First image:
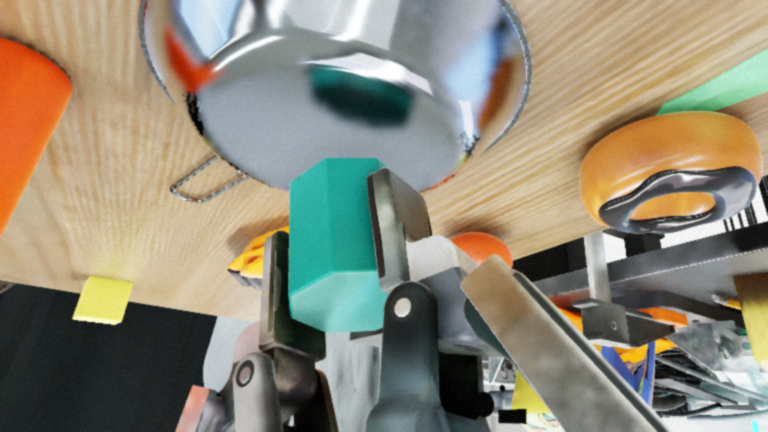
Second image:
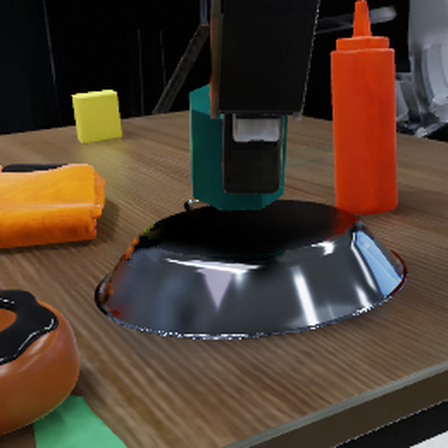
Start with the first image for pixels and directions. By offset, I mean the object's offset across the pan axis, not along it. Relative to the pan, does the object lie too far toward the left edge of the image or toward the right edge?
It lies too far toward the right edge.
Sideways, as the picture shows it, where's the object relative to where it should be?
Too far right
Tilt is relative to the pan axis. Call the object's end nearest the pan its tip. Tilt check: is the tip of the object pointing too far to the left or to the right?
left
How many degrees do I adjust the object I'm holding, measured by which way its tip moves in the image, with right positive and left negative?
9°
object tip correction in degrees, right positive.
9
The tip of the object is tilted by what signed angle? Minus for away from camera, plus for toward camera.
-14°
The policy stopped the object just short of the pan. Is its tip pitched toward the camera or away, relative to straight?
Its tip is pitched away from the camera.
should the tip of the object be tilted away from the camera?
no
